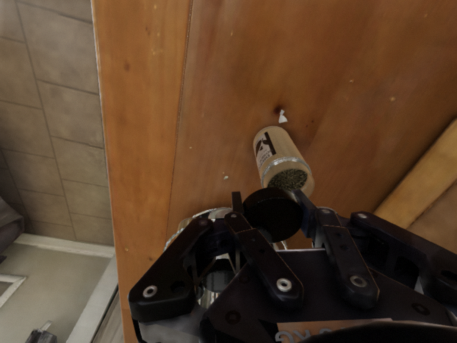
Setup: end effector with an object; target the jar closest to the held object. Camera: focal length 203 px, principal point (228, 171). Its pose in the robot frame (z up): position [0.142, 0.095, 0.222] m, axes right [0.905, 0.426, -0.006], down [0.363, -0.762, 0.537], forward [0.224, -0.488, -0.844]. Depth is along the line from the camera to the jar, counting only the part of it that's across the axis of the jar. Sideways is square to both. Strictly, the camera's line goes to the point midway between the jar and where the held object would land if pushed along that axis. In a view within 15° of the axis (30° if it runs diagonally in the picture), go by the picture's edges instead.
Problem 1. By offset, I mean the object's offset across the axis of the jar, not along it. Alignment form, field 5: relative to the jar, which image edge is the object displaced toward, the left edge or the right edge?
Left edge
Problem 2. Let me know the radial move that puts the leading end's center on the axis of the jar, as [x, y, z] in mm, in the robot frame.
[13.3, 15.3, 0.0]
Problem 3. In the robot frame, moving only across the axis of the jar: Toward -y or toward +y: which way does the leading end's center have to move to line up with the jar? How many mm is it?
+y, 15.3 mm
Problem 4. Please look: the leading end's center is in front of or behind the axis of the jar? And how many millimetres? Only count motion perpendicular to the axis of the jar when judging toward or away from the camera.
Behind, 1.1 mm
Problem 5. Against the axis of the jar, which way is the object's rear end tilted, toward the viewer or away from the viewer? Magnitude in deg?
0°
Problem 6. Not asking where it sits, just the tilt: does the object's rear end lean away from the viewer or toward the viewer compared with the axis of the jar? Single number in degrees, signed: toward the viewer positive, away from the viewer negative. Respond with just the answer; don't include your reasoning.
0
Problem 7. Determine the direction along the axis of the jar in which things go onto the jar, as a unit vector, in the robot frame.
[0.00, 0.00, -1.00]
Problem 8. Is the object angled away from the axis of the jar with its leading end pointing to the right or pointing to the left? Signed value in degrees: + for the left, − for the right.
3
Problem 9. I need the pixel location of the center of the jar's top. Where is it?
(289, 188)
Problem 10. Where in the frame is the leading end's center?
(269, 210)
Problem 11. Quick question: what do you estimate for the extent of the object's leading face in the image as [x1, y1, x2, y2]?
[240, 186, 298, 231]
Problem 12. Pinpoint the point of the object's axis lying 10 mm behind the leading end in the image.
(272, 220)
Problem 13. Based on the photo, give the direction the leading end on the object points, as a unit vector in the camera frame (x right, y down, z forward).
[-0.05, -0.51, 0.86]
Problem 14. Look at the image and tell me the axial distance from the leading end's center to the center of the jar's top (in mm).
17.3 mm
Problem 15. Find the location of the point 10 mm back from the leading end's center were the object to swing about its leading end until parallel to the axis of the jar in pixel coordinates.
(271, 220)
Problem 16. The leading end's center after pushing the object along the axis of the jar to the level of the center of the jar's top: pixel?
(265, 196)
